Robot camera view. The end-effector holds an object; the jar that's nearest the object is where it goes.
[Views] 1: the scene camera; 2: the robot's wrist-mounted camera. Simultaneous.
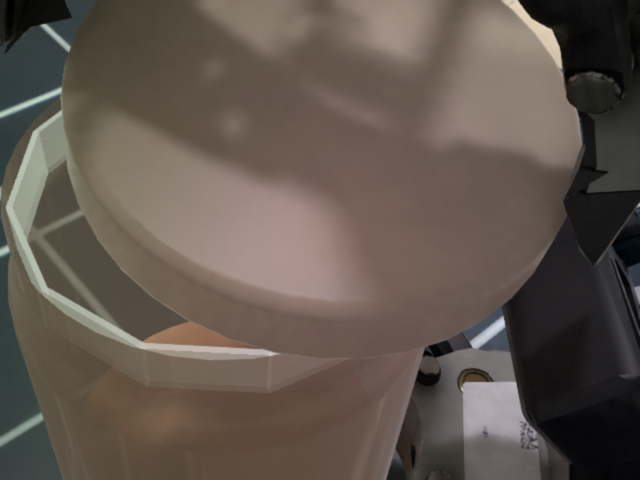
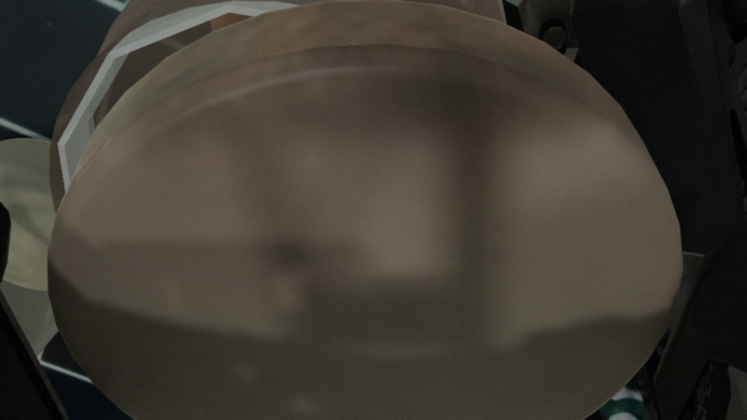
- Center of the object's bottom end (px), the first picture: (319, 142)
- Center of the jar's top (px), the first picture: (229, 182)
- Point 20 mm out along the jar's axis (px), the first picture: (229, 116)
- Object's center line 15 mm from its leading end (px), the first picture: (330, 94)
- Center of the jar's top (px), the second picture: (286, 230)
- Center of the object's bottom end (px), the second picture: (366, 261)
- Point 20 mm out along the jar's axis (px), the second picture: (266, 292)
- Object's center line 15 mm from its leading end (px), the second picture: (368, 322)
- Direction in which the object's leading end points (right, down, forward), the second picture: [-0.03, -0.65, 0.76]
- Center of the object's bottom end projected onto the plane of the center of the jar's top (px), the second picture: (373, 213)
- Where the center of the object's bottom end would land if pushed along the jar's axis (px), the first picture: (314, 193)
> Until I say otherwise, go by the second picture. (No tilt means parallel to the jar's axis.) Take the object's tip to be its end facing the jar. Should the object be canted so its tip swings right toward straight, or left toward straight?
Right
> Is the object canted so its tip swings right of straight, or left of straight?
Left
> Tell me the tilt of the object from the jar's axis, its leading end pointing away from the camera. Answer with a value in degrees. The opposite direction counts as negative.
-3.8
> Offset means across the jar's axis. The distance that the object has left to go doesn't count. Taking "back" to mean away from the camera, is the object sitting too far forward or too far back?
too far forward
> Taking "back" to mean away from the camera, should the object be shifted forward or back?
back
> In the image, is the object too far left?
No
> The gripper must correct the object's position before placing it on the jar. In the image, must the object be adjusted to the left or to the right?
To the left
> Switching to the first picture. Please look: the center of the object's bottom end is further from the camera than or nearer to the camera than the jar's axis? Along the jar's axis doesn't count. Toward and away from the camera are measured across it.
Nearer
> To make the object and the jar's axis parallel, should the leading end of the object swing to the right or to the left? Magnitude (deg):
Right, 4.1°
